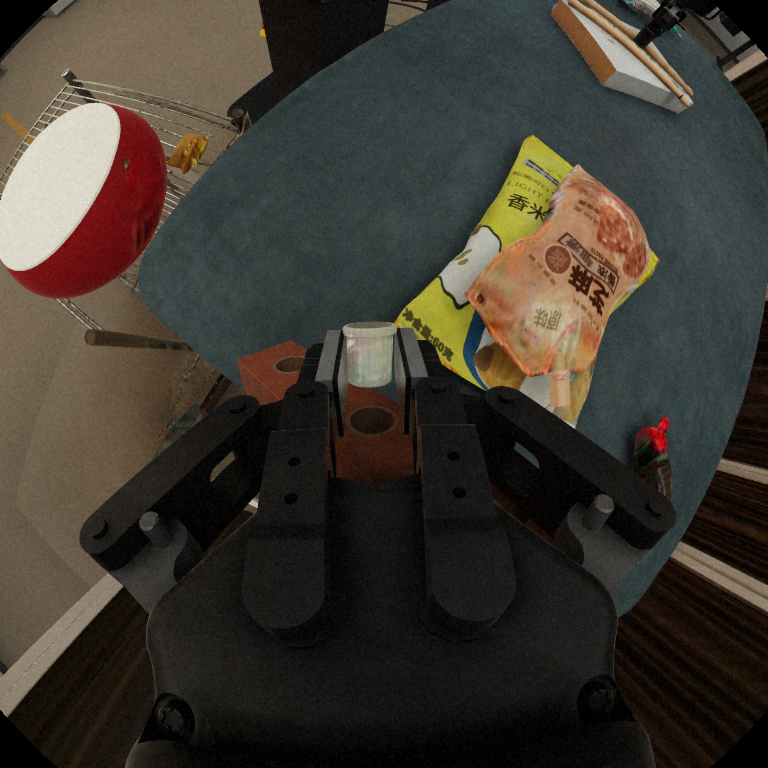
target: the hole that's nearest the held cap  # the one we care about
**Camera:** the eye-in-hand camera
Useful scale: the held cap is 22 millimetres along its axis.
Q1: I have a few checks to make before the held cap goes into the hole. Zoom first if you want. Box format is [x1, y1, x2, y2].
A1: [270, 310, 450, 490]
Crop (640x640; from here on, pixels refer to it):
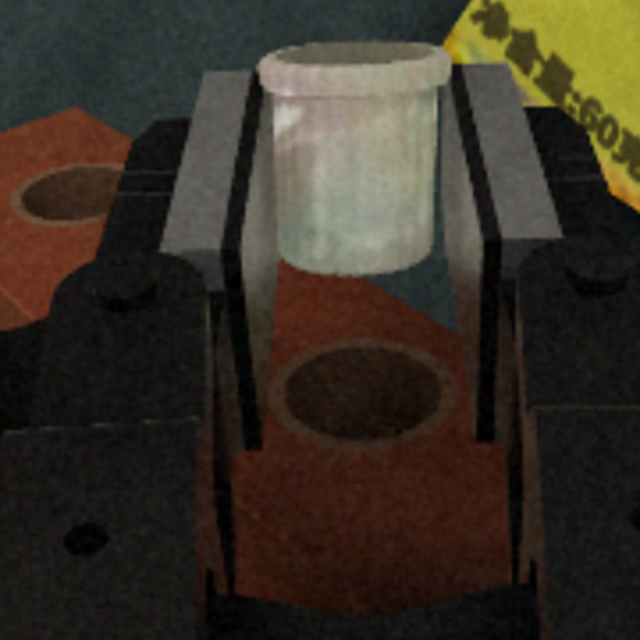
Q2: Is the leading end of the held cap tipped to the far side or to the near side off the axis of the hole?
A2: near side
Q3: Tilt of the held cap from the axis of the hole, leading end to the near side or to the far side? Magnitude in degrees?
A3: near side, 13 degrees
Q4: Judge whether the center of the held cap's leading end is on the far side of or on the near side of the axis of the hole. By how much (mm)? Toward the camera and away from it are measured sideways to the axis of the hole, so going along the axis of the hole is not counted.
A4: far side, 0.3 mm
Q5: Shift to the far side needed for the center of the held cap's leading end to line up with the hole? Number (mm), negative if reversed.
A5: -0.3
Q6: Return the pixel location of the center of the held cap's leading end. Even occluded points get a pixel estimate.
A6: (355, 258)
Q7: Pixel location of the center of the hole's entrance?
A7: (362, 391)
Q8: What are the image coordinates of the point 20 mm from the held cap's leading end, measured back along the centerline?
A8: (348, 74)
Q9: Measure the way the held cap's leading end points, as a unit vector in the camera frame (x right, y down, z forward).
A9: [0.02, 0.95, 0.30]
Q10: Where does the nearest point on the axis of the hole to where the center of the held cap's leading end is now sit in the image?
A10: (356, 260)
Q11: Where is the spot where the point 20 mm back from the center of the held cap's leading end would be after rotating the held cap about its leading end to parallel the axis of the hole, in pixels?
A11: (348, 86)
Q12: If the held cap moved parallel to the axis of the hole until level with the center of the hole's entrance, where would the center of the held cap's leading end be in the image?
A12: (361, 389)
